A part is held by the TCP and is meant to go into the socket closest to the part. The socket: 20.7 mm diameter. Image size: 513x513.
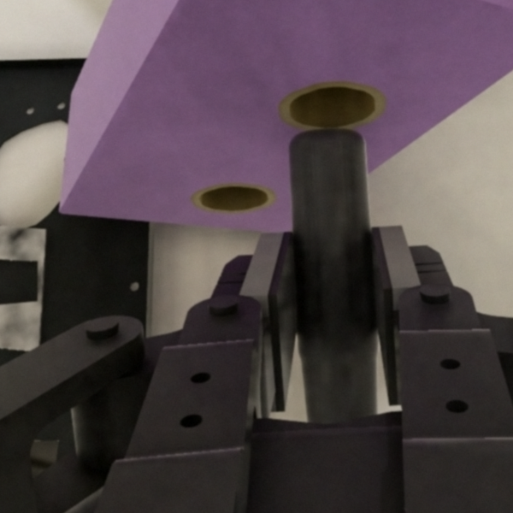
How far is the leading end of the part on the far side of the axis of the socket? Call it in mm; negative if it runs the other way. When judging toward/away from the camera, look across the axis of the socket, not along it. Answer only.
0
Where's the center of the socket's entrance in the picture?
(332,108)
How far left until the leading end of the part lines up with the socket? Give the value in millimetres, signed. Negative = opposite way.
-2
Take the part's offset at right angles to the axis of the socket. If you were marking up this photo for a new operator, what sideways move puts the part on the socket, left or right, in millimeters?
Right, 2 mm
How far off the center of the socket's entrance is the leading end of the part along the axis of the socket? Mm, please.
6 mm
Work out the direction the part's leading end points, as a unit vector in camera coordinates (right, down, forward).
[-0.06, -0.99, 0.15]
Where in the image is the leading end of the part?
(326,130)
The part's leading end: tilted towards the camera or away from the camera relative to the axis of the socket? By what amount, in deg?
19 degrees towards
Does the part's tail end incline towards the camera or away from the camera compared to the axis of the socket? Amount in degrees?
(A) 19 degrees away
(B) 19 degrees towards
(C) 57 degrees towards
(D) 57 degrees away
A
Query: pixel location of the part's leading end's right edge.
(361,128)
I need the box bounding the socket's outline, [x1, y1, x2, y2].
[289, 86, 375, 127]
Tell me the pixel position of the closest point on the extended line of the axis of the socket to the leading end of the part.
(334,129)
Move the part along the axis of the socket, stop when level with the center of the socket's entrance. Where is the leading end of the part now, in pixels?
(324,109)
